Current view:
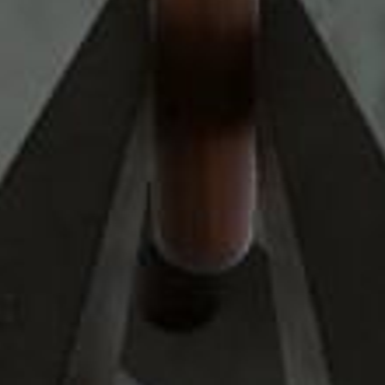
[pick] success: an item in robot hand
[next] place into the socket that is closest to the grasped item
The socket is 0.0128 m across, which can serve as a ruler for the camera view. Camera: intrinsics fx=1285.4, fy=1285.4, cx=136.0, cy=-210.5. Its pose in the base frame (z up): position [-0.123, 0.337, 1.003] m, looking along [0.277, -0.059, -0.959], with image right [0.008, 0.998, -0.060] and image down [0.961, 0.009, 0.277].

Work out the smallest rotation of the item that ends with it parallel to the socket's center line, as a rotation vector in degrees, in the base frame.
[0, 3, 0]
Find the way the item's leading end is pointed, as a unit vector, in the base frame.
[0.91, 0.00, -0.42]
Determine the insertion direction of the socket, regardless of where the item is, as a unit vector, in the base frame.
[0.88, 0.00, -0.47]
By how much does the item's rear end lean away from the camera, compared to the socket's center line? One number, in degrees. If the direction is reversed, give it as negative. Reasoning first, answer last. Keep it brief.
Leading end at [202, 236]
30 mm back along its center line: [203, 88]
If it were straight, that would be at [202, 102]
The difference has a component of 13.9 px away from the camera
At about 8.13 px/mm, that's 13.9 / 8.13 = 1.7 mm
Its rear end leans asin(1.7 / 30) = 3° that way, so its leading end points toward the camera
Answer: 3
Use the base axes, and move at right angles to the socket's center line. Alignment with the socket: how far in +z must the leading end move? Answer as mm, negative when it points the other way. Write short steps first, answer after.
Move right ≈ -3.2 mm, along [-0.02, 1.00, -0.03]
Move away from the camera ≈ 0.0 mm, along [-0.47, -0.03, -0.88]
z: -3.2 × -0.03 + 0.0 × -0.88 = 0.1 mm
Answer: 0.1
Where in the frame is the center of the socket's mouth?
[177, 282]
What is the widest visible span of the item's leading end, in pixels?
93 px
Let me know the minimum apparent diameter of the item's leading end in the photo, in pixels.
84 px
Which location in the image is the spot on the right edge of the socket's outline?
[227, 282]
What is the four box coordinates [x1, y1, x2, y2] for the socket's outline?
[127, 235, 227, 332]
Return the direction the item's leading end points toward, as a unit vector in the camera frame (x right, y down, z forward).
[0.03, 0.76, 0.65]
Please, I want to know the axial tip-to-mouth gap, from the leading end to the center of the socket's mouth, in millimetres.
12.4 mm
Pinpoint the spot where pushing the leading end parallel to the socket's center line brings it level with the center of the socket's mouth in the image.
[202, 282]
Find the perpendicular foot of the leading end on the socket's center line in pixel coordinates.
[176, 236]
